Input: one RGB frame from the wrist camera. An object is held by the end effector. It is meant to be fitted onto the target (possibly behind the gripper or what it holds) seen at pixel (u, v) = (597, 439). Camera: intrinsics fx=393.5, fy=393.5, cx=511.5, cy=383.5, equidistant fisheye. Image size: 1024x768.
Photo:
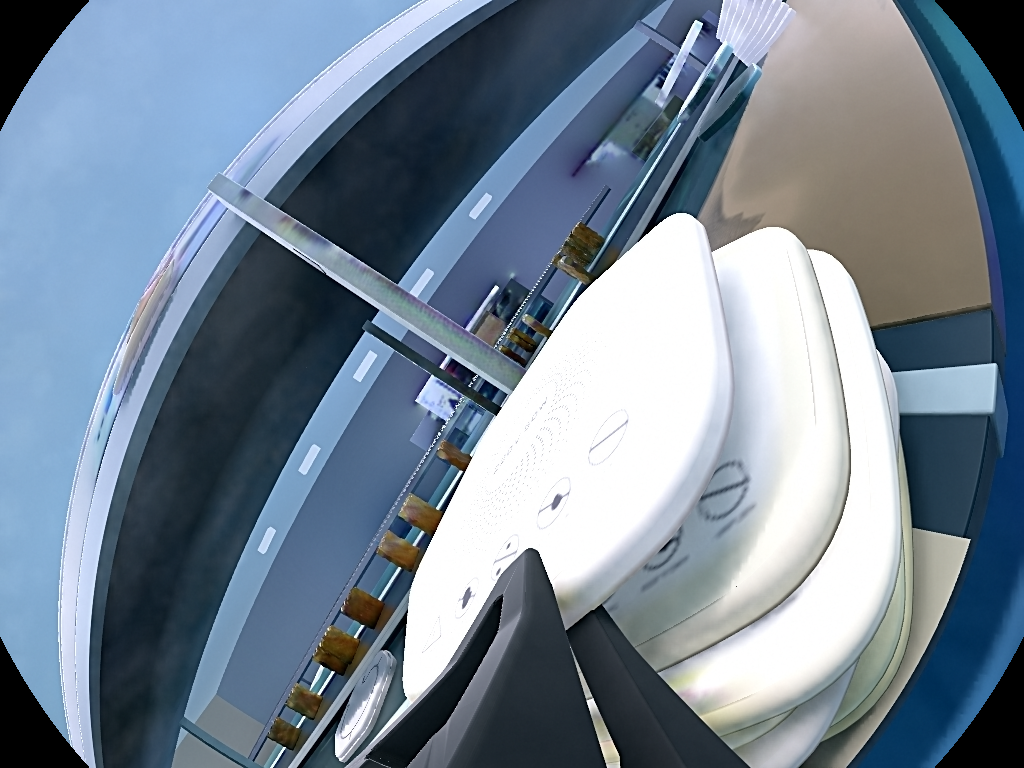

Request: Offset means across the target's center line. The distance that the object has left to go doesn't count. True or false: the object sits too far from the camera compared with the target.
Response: True
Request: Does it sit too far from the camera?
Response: Yes.
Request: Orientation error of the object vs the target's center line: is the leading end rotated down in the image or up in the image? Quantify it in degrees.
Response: Up, 1°
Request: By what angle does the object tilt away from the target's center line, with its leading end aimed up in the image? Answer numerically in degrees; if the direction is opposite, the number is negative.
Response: 1
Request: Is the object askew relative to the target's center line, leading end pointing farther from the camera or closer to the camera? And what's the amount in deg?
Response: 0°
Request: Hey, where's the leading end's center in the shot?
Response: (536, 446)
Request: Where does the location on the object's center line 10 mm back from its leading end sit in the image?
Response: (520, 436)
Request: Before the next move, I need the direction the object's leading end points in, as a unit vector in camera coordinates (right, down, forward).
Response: [0.84, 0.52, 0.11]
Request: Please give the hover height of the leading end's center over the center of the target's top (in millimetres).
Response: 21.9 mm
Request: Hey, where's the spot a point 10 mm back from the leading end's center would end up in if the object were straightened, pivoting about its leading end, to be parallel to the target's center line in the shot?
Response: (520, 435)
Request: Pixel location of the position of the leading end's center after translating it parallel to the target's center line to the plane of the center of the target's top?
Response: (571, 467)
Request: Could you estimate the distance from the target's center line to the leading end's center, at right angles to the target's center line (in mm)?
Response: 21.6 mm
